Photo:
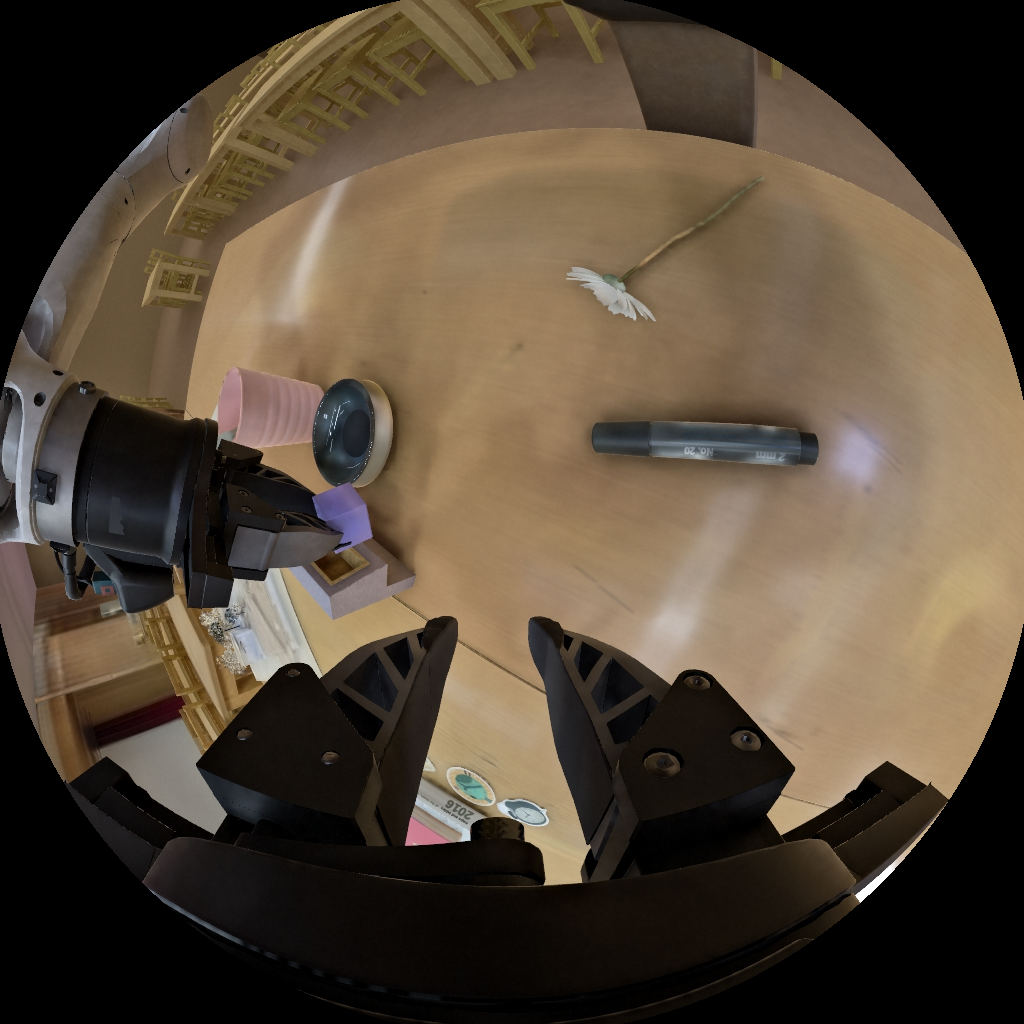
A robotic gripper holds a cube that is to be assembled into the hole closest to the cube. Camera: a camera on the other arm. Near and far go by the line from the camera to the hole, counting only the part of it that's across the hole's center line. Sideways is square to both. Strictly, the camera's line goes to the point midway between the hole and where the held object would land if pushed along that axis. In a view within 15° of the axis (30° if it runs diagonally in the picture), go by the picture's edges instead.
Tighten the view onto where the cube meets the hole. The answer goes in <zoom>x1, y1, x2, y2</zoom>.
<zoom>290, 470, 420, 600</zoom>
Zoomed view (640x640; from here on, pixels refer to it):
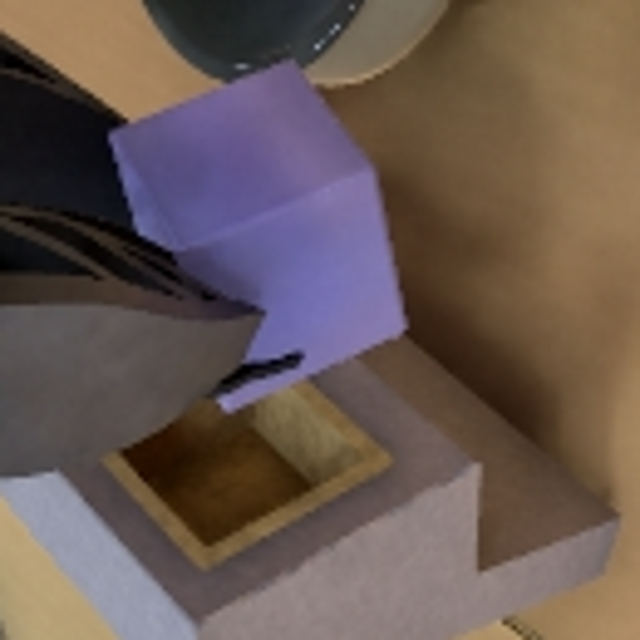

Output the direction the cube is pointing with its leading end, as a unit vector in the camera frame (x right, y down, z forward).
[-0.11, 0.76, 0.64]

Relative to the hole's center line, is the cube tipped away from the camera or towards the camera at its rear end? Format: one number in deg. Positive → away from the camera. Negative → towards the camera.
-2

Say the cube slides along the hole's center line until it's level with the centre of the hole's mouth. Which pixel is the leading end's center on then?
(283, 454)

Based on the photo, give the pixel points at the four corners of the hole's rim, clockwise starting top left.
(91, 424), (249, 346), (368, 459), (206, 549)

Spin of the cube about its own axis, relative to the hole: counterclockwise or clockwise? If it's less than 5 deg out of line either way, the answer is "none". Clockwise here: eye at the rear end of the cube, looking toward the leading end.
Clockwise

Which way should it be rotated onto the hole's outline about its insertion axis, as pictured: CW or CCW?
CCW

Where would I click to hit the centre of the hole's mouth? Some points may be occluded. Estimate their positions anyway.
(228, 442)

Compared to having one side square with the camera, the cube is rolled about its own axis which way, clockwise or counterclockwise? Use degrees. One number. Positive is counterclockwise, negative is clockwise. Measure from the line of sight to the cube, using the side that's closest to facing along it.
12

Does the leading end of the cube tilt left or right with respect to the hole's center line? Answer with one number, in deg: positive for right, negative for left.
10

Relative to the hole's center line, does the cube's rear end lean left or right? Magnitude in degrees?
Left, 10 deg

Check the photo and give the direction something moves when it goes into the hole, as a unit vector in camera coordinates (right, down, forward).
[-0.26, 0.81, 0.53]

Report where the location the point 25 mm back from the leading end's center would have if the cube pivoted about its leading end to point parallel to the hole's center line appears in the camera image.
(276, 162)

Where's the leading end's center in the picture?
(278, 310)
